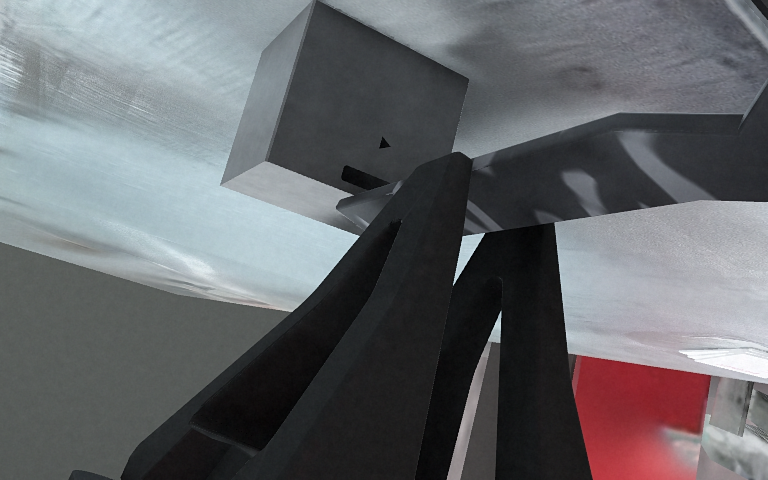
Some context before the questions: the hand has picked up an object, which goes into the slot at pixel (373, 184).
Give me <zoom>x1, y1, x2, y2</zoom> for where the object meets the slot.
<zoom>240, 100, 510, 370</zoom>
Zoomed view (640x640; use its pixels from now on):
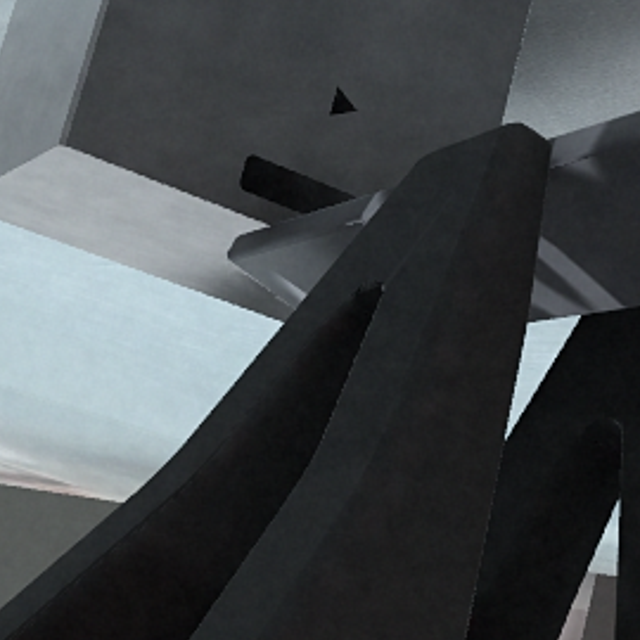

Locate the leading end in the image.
(297, 293)

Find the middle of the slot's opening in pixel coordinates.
(316, 199)

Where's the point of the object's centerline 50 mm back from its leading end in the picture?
(571, 230)

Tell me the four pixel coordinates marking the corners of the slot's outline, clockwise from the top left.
(247, 152), (390, 210), (381, 245), (237, 188)

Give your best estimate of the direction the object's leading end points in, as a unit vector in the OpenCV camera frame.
[-0.46, 0.08, 0.88]

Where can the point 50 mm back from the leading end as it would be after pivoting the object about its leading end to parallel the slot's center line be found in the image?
(575, 238)

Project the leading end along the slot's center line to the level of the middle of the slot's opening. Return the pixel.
(274, 297)

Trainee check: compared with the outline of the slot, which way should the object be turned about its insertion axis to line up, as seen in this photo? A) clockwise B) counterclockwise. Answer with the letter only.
B

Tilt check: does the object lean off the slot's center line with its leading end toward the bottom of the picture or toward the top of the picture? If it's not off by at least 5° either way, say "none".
none

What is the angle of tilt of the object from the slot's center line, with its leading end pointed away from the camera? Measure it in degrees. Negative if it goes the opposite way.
0

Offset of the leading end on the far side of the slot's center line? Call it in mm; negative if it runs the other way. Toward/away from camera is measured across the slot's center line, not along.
-8

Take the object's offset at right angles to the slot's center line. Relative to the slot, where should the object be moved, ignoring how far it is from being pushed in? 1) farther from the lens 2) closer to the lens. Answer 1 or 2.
1

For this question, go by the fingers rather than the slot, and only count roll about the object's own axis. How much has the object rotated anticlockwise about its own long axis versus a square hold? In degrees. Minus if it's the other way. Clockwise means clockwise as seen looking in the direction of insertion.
-6
